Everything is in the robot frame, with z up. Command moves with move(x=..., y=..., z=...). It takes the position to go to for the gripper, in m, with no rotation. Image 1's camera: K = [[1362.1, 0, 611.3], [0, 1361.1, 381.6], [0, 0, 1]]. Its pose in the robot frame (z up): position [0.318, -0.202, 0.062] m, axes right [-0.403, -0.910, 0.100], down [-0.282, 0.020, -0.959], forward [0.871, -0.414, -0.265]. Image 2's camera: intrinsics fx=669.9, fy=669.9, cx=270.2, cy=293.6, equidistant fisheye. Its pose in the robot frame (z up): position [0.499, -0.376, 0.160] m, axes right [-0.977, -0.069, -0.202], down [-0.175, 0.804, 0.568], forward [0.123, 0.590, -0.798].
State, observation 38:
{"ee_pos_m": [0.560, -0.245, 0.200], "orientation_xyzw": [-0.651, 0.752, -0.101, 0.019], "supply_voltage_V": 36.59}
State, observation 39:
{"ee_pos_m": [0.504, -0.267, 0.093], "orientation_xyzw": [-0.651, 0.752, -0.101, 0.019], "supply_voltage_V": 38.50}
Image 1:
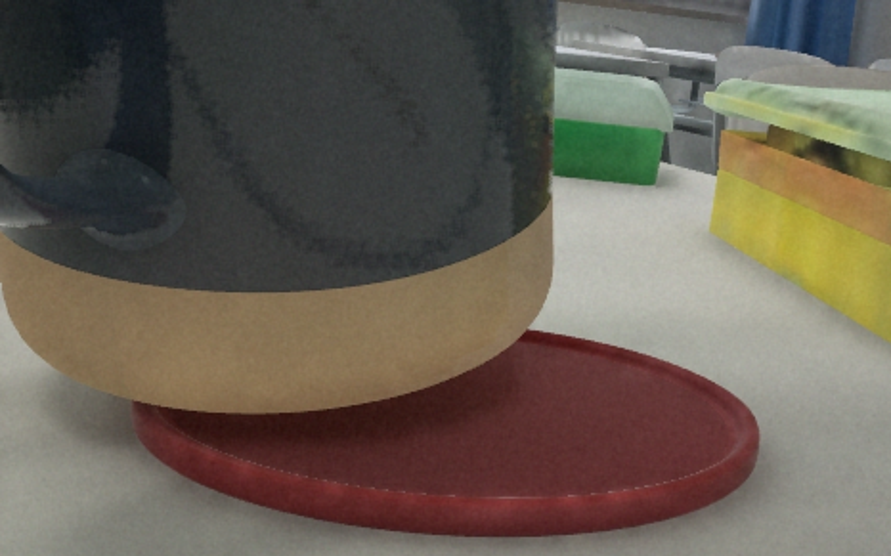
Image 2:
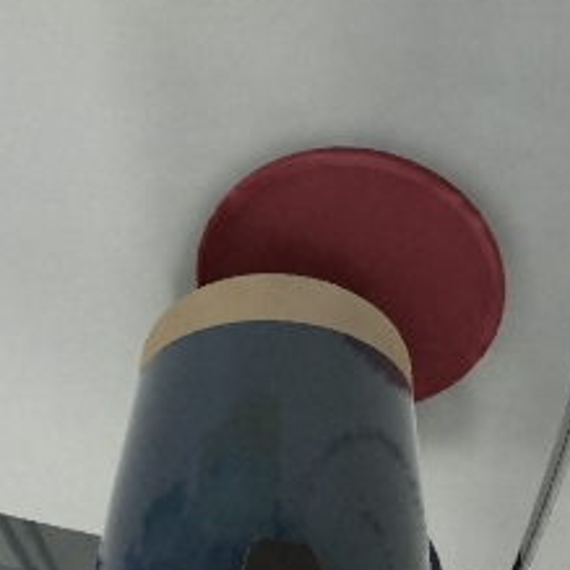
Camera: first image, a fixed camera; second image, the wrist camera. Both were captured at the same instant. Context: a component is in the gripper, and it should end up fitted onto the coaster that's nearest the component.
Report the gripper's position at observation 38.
[0.560, -0.245, 0.200]
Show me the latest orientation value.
[-0.651, 0.752, -0.101, 0.019]
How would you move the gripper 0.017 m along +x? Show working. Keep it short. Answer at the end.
Now at [0.504, -0.267, 0.093]
Move by [0.017, 0.000, 0.000]
x: 0.504 + 0.017 = 0.521
y: -0.267 + 0.000 = -0.267
z: 0.093 + 0.000 = 0.093
So: move(x=0.521, y=-0.267, z=0.093)
